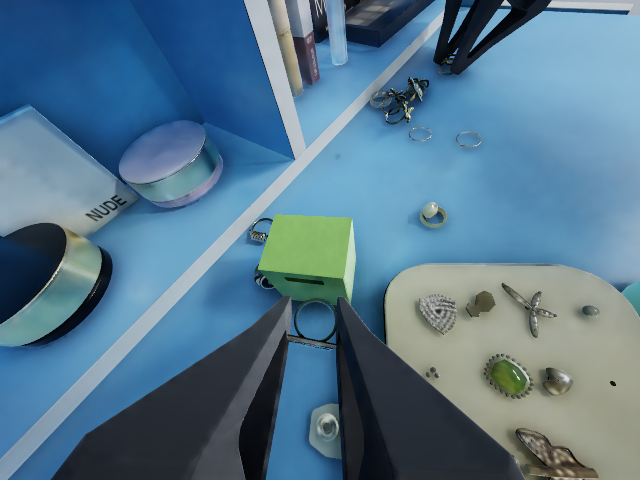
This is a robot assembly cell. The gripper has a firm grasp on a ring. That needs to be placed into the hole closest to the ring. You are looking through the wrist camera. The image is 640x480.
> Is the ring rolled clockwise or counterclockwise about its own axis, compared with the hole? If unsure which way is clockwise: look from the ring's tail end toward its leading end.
clockwise

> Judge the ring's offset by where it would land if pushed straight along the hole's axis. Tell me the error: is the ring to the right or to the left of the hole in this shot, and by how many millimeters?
To the right, 9.3 millimeters

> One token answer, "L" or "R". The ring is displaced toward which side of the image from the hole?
R

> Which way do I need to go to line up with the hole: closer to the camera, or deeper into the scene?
Deeper into the scene.

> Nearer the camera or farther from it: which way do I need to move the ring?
Farther from it.

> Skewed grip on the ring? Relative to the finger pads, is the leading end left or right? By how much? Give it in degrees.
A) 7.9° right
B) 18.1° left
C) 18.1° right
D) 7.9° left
A

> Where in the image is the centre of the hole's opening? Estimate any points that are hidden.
(304, 281)

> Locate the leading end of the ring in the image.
(319, 298)

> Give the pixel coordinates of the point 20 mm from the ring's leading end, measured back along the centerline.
(311, 344)

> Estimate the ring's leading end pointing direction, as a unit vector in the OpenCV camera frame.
[0.18, -0.86, 0.48]

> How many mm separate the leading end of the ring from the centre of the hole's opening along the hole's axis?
9.1 mm

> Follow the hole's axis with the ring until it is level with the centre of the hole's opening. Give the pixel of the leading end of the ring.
(323, 280)

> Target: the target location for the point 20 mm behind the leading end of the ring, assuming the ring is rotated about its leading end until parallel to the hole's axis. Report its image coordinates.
(312, 344)

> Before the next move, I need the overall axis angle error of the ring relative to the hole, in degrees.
0.5°
